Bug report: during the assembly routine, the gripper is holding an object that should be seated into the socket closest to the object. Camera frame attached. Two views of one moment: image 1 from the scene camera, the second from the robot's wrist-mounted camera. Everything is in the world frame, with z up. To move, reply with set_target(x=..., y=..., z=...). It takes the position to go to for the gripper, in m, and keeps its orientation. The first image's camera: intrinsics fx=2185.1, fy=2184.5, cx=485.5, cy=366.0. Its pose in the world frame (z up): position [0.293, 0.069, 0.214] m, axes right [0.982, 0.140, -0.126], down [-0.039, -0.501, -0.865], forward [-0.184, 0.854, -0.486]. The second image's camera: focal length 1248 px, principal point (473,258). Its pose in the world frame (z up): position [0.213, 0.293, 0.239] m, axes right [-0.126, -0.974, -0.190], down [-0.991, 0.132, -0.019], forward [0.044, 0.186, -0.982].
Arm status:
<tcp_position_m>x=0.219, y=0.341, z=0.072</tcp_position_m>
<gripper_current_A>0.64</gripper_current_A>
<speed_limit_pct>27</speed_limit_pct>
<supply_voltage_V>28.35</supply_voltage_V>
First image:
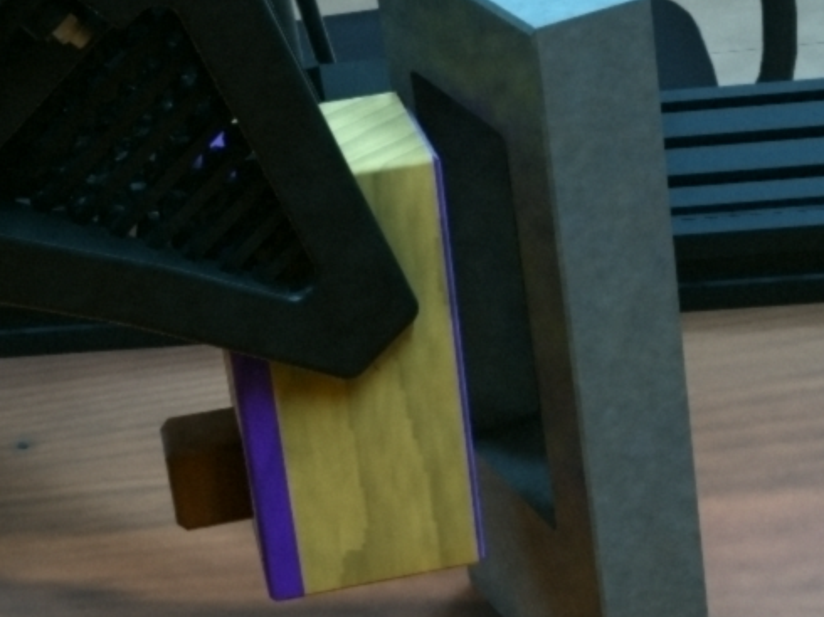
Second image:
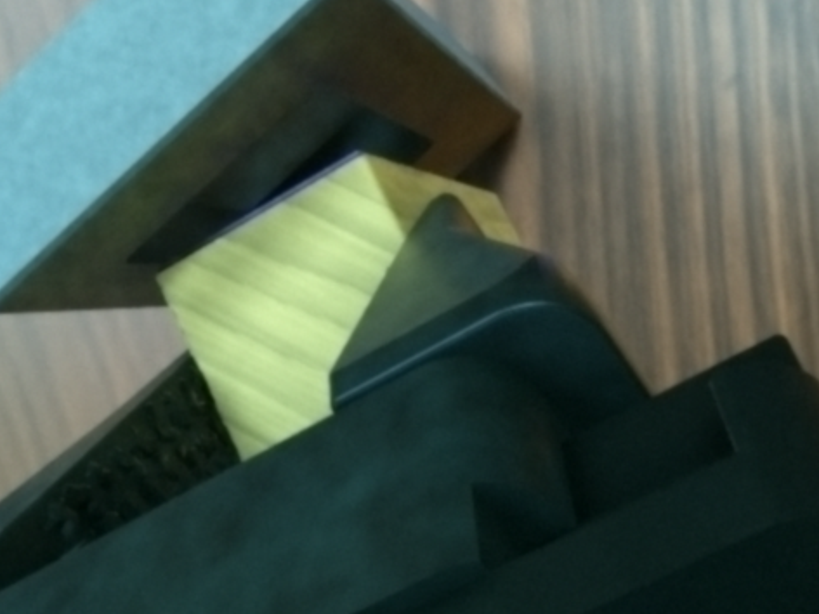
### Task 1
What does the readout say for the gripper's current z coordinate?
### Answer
0.072
